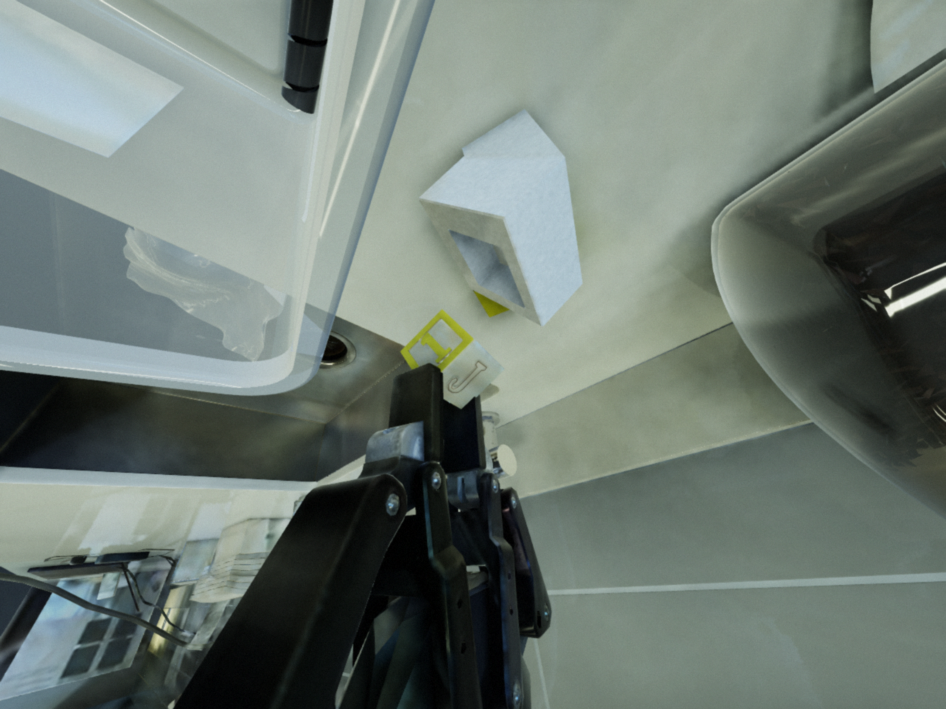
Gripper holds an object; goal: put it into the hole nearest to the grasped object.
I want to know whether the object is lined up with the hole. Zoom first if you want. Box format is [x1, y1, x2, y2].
[330, 170, 600, 440]
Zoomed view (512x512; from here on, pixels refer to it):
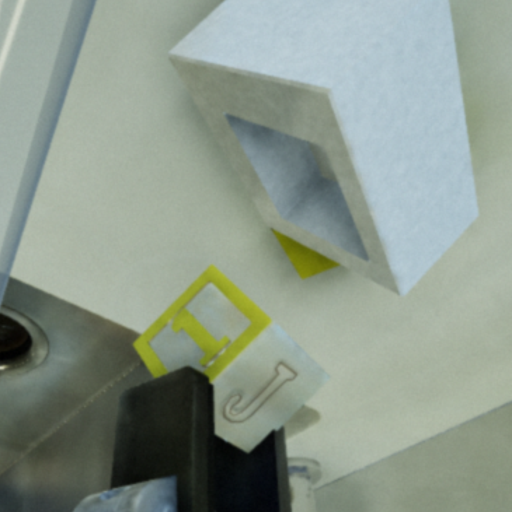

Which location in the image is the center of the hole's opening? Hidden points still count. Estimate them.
(298, 189)

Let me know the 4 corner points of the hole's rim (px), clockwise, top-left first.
(223, 112), (323, 144), (370, 263), (281, 218)

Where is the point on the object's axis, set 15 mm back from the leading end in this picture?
(231, 363)

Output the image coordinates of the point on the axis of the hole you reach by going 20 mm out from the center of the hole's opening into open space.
(240, 247)

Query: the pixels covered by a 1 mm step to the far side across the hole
1.6

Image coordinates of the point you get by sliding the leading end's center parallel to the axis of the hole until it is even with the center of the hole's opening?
(339, 251)

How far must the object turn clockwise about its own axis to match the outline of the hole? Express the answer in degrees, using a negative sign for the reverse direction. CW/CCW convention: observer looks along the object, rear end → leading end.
3

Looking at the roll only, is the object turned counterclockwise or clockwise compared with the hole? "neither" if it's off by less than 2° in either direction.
Counterclockwise

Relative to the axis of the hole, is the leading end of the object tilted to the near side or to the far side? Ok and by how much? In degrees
Near side, 9°

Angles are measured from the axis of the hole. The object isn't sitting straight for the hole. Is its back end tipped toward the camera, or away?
Away

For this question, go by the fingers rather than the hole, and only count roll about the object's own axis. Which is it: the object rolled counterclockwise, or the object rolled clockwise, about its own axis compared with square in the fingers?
Counterclockwise

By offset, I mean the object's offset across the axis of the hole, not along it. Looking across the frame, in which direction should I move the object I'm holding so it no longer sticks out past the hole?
To the left.

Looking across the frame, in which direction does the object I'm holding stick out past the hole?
To the right.

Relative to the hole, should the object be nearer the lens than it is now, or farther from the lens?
Nearer

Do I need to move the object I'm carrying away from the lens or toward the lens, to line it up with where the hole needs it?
I need to move it toward the lens.
